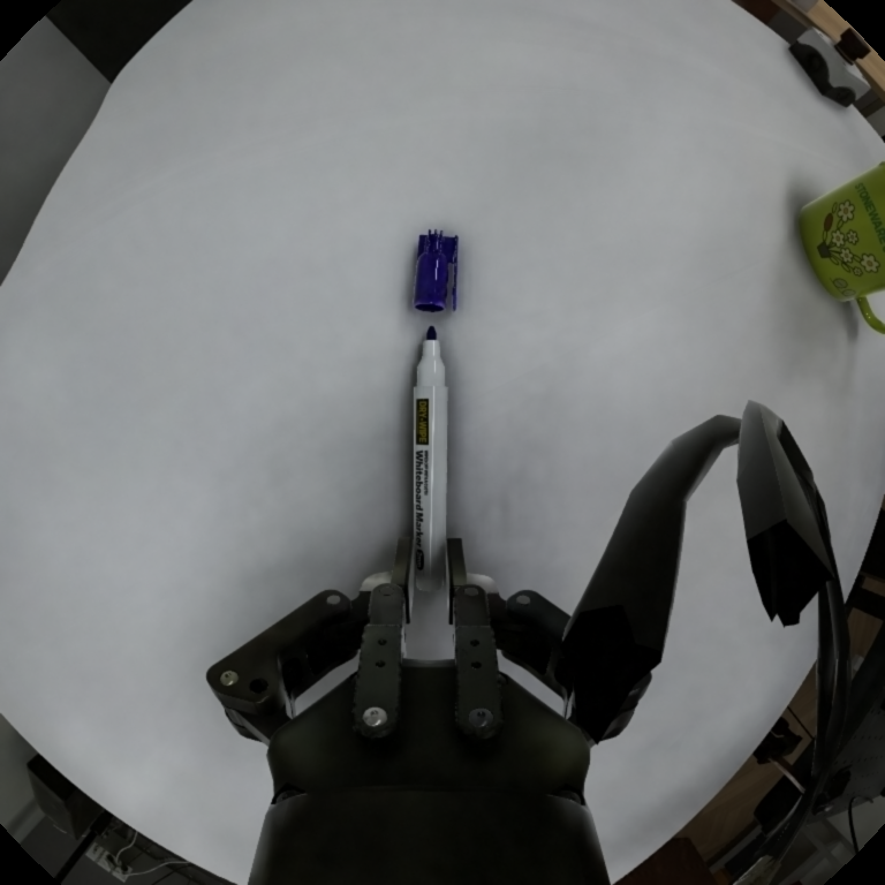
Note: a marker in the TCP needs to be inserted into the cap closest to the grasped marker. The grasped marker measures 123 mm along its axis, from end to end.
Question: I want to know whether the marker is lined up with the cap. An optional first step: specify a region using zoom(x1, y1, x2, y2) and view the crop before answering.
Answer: zoom(380, 280, 500, 400)
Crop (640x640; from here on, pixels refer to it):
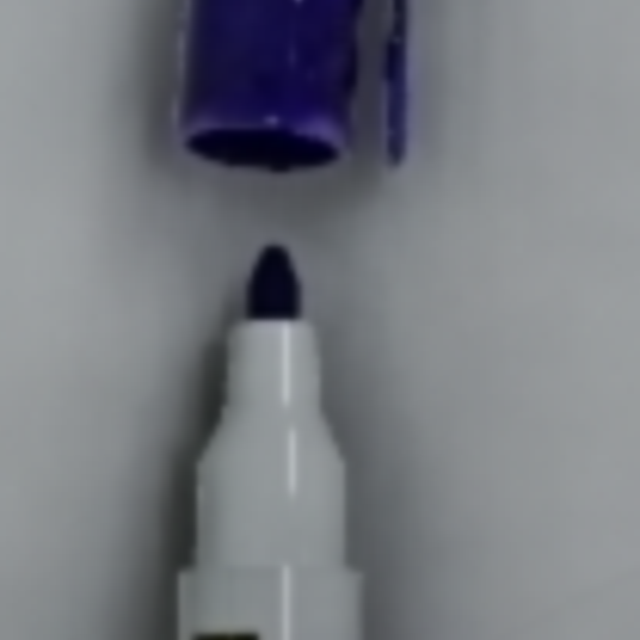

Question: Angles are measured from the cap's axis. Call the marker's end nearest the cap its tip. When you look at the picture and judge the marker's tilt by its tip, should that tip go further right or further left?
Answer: The tip should go further right.

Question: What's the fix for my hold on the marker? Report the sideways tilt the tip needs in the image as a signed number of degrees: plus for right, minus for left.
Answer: 4°
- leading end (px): (274, 243)
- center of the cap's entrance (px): (261, 148)
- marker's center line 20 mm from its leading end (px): (271, 472)
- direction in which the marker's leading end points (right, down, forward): [0.01, -1.00, -0.04]
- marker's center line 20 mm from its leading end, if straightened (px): (256, 472)
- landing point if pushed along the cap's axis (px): (281, 149)
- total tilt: 4°
